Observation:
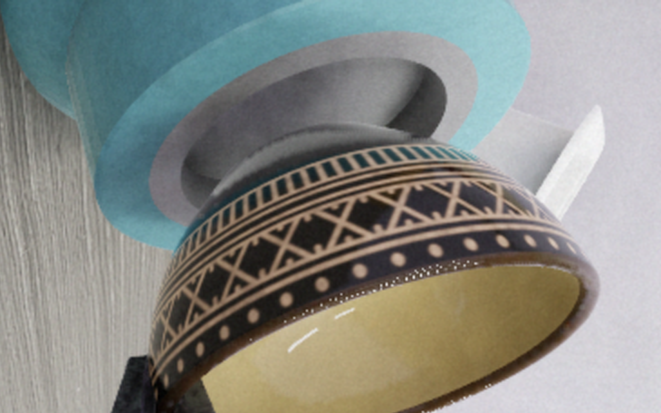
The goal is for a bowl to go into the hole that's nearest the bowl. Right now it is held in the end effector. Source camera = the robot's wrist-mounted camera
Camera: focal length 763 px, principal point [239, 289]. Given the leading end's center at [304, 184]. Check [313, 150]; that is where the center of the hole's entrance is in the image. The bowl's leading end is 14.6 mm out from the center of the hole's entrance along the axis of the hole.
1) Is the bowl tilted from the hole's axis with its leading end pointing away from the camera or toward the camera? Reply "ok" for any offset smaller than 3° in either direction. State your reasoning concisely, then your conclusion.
If it were straight, the bowl would be seen about 64° from end-on
It's seen about 58° from end-on
Its tail end leans 64 - 58 = 6° toward the camera, so its leading end points away from the camera
So: Away
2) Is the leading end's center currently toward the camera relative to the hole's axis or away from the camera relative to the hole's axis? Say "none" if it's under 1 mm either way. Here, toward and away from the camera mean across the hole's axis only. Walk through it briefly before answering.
Leading end at [304, 184], hole at [313, 150]
Gap along the axis ≈ 14.6 mm
Pushed straight in, it lands at [289, 141]
Its miss has a component of 17.4 px toward the camera
Scale that way ≈ 1.63 px/mm
Offset = 17.4 / 1.63 = 10.7 mm
So: Toward
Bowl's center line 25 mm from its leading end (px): [331, 258]
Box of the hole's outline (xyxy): [180, 57, 446, 220]
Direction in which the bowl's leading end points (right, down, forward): [-0.26, -0.86, 0.44]
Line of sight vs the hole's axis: 62°
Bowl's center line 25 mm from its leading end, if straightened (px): [332, 262]
